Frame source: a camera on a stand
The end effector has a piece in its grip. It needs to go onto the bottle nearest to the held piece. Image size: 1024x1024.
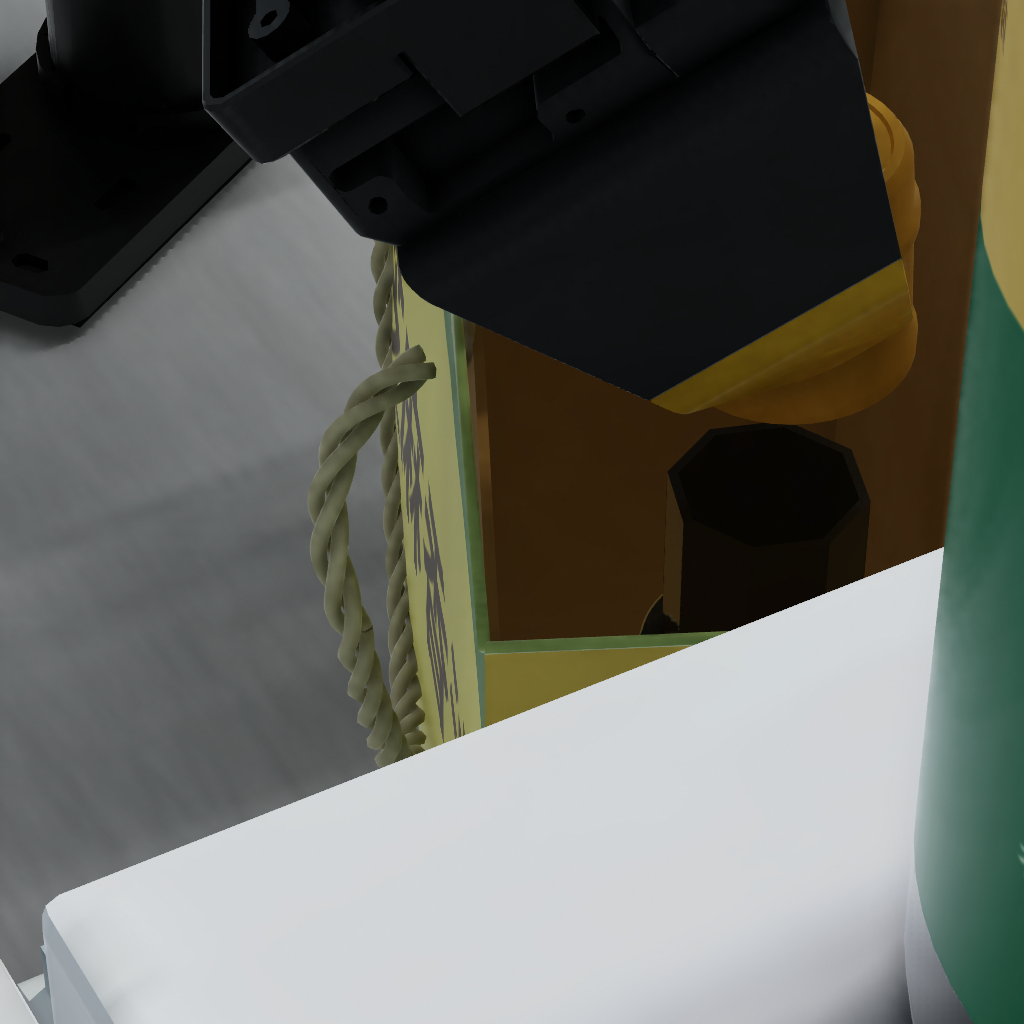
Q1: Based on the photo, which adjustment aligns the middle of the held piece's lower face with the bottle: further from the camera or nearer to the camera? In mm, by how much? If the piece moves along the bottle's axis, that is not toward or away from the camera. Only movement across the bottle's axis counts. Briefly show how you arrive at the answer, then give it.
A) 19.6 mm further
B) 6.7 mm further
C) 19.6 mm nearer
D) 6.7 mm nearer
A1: Lower end at [792, 343], bottle at [768, 485]
Gap along the axis ≈ 20.3 mm
Pushed straight on, it lands at [785, 455]
Its miss has a component of 31.8 px further from the camera
Scale that way ≈ 4.76 px/mm
Offset = 31.8 / 4.76 = 6.7 mm
Answer: D

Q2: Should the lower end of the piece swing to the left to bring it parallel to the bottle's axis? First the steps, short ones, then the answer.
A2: Lower end at [792, 343]
10 mm back along its center line: [791, 286]
If it were straight, that would be at [795, 285]
The difference has a component of 4.1 px to the left
At about 7.46 px/mm, that's 4.1 / 7.46 = 0.5 mm
Its top leans asin(0.5 / 10) = 3° that way, so its lower end points to the right
Answer: yes

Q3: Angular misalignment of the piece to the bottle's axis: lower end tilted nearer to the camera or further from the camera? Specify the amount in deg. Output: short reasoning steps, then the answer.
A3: If it were straight, the piece would be seen about 51° from end-on
It's seen about 50° from end-on
Its top leans 51 - 50 = 1° nearer to the camera, so its lower end points further from the camera
Answer: further, 1°
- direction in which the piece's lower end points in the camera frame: [0.06, 0.74, 0.68]
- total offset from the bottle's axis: 7.0 mm
